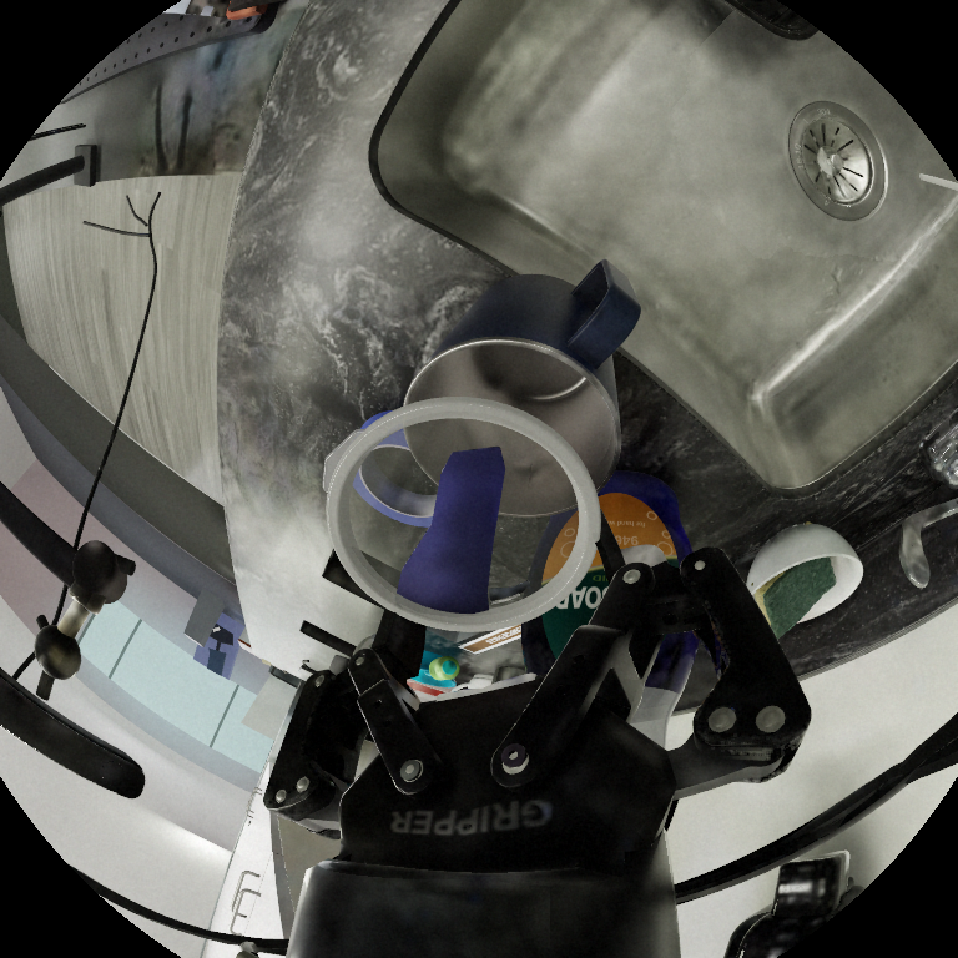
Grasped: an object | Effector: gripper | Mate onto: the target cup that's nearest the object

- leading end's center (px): (458, 533)
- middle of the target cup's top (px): (507, 444)
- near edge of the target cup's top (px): (540, 346)
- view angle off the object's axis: 36 degrees
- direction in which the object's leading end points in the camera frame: [0.05, -0.46, 0.89]
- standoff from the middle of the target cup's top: 39.1 mm
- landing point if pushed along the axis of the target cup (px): (484, 459)
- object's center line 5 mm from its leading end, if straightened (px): (454, 545)

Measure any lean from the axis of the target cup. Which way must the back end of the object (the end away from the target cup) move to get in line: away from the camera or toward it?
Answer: Away from the camera

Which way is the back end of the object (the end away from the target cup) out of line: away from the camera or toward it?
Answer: Toward it

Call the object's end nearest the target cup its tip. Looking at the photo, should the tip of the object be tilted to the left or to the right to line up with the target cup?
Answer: To the right.

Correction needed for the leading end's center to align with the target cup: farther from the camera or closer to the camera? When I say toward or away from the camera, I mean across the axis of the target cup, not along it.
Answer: closer
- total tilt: 21 degrees
